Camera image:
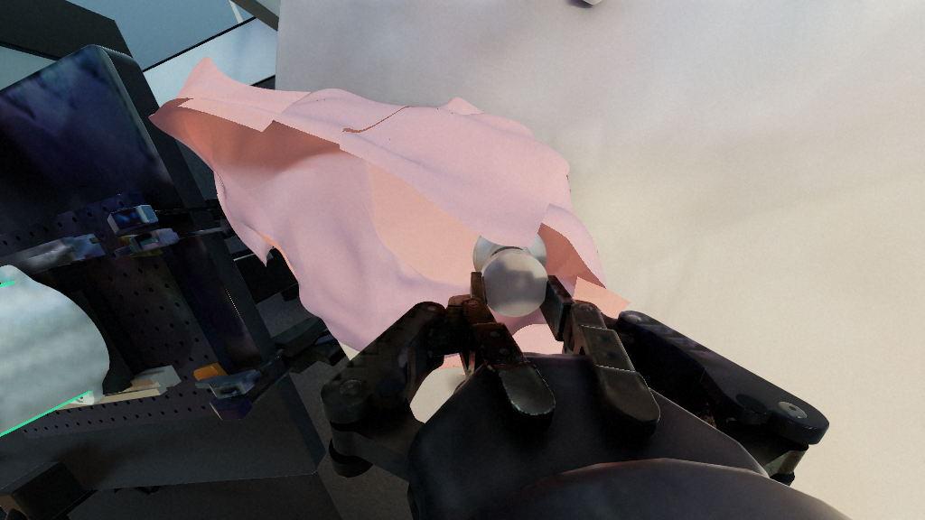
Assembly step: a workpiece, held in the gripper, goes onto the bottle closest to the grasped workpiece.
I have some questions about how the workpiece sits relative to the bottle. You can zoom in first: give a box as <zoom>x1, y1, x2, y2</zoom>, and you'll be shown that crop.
<zoom>450, 210, 550, 310</zoom>
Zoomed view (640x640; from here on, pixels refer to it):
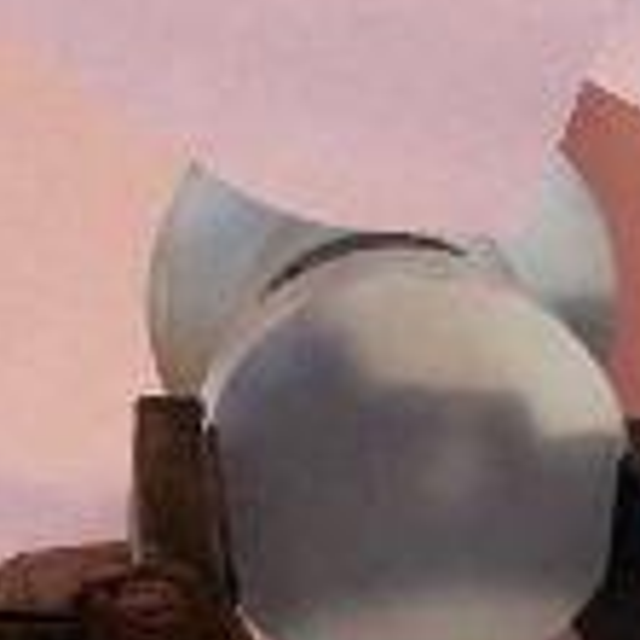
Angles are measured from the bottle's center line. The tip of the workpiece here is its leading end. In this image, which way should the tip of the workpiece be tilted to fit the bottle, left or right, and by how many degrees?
Right, 5 degrees
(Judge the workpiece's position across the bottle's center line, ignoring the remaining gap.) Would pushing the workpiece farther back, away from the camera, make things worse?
Yes
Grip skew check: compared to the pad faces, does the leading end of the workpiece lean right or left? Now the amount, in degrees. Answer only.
right, 3°
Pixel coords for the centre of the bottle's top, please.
[383, 374]
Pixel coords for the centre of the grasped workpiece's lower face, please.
[396, 447]
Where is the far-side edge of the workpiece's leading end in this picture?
[420, 636]
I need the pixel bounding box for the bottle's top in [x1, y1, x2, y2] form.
[238, 231, 533, 512]
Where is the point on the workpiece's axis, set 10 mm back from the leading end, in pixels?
[409, 480]
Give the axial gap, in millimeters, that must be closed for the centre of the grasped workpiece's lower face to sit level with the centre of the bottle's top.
16 mm
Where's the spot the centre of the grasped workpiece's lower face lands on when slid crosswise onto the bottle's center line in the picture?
[389, 423]
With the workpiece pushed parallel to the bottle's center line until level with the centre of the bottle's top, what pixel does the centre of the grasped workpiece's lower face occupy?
[389, 397]
